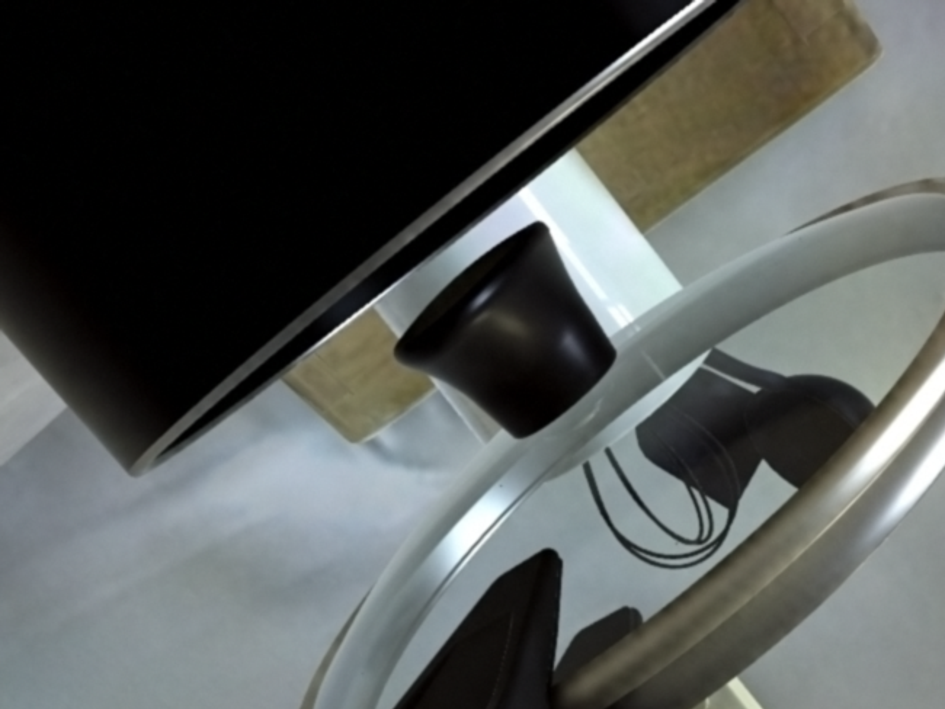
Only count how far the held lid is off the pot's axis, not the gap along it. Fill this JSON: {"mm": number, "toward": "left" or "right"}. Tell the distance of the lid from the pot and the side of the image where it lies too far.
{"mm": 11.5, "toward": "left"}

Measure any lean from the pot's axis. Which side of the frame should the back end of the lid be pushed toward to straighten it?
Left
